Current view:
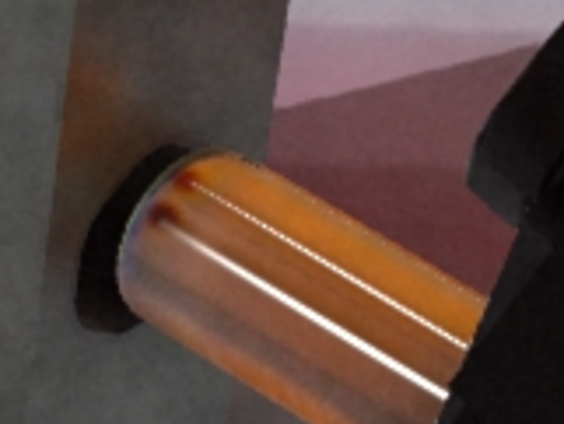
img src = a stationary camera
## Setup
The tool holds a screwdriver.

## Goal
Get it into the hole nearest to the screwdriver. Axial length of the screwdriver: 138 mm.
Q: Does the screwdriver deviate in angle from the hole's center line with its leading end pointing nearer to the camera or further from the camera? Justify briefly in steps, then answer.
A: If it were straight, the screwdriver would be seen about 61° from end-on
It's seen about 65° from end-on
Its rear end leans 65 - 61 = 4° further from the camera, so its leading end points nearer to the camera
Final answer: Nearer

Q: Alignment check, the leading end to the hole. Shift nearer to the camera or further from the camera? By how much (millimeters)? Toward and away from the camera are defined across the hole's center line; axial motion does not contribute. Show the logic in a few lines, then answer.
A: Leading end at (157, 214), hole at (144, 240)
Gap along the axis ≈ 0.9 mm
Pushed straight in, it lands at (147, 209)
Its miss has a component of 11.4 px nearer to the camera
Scale that way ≈ 6.44 px/mm
Offset = 11.4 / 6.44 = 1.8 mm
Final answer: Further, 1.8 mm
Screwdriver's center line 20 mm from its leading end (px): (367, 341)
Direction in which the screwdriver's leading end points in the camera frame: [-0.83, -0.49, 0.28]
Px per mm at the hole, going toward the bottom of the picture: 13.1
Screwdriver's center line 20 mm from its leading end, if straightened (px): (367, 327)
